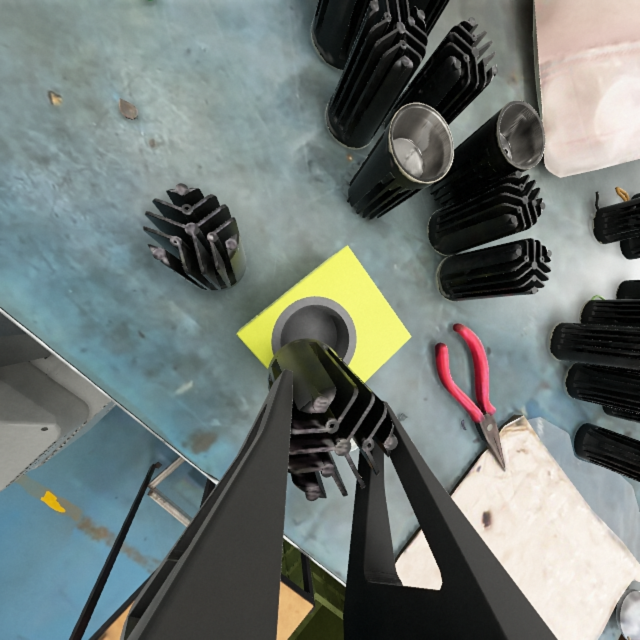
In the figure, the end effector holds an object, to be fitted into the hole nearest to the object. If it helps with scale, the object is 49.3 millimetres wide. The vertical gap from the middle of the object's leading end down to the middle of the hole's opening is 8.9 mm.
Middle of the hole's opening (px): (316, 340)
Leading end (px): (305, 374)
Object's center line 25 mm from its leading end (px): (313, 390)
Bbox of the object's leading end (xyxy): [267, 338, 340, 410]
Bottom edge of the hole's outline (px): (316, 375)
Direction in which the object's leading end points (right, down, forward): [-0.24, -0.13, 0.96]
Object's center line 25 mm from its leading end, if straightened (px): (314, 386)
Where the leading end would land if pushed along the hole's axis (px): (302, 371)
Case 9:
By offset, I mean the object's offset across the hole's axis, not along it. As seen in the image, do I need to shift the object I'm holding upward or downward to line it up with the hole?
upward
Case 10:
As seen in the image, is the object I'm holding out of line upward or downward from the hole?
downward
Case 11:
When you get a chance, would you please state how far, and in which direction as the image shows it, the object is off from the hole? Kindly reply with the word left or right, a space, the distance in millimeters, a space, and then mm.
left 10.2 mm
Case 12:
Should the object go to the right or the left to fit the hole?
It should go to the right.
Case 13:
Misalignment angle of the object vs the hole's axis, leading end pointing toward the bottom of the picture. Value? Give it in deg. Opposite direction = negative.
-6
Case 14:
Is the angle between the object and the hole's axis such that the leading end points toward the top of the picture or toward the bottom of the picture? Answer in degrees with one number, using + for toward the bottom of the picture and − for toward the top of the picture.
-6
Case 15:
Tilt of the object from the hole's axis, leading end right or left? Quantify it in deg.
2° right
